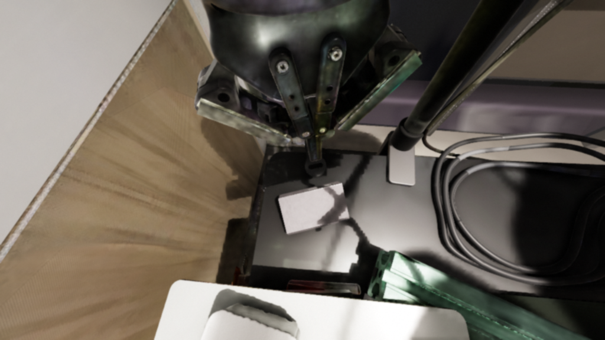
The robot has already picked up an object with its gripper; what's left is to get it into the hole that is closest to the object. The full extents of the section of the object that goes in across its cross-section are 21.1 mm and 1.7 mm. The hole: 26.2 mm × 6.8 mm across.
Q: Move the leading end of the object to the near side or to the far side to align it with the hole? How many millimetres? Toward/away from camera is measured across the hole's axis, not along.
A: Can't tell exactly from this view: probably between 13.0 mm to the near side and 8.0 mm to the far side. A closer look or another angle would help.
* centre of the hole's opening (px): (319, 186)
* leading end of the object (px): (317, 176)
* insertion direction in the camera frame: [0.23, 0.97, 0.10]
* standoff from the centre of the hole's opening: 11.2 mm
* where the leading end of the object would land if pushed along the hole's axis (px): (320, 187)
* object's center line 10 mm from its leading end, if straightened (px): (315, 166)
